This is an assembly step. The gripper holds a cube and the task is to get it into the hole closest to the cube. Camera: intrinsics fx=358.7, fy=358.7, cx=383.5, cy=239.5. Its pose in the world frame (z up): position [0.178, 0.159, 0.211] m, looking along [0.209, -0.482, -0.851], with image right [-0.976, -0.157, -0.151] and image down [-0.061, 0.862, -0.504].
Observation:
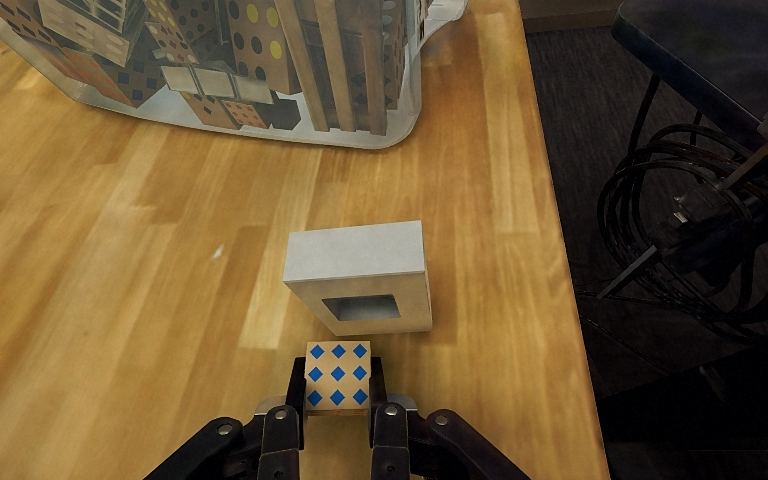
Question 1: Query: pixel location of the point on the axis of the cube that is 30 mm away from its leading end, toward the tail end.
[336, 412]
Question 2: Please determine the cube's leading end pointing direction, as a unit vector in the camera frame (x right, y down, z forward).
[-0.01, -0.86, 0.50]
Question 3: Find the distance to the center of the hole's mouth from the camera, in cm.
18.1 cm
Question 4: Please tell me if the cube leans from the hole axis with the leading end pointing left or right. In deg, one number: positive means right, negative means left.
0
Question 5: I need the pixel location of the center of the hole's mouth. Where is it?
[363, 309]
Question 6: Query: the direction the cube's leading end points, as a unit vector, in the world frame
[0.17, -0.99, 0.01]
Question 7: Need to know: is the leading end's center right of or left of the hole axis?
Left
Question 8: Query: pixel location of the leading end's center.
[339, 347]
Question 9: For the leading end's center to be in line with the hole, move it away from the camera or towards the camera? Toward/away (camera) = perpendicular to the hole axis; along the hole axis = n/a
Towards
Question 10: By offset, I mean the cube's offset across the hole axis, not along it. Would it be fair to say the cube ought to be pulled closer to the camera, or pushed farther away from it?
pulled
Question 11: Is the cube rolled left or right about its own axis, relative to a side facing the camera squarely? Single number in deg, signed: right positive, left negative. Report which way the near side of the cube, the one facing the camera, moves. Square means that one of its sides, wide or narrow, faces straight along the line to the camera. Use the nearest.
-1
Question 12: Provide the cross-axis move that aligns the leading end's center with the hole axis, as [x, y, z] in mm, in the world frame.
[-14.5, -2.5, 13.1]
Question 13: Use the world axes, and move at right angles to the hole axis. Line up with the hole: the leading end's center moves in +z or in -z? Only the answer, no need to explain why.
+z
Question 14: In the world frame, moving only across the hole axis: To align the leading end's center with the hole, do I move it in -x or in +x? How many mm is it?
-x, 15 mm
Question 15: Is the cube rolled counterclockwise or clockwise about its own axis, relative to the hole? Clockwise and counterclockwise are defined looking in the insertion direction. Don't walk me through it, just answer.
Clockwise
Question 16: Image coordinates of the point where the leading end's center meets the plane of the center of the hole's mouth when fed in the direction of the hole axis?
[341, 319]
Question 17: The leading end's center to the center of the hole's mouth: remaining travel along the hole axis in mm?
15 mm
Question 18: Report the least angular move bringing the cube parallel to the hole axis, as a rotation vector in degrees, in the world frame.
[0, 0, 0]
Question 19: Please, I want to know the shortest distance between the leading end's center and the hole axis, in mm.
20 mm
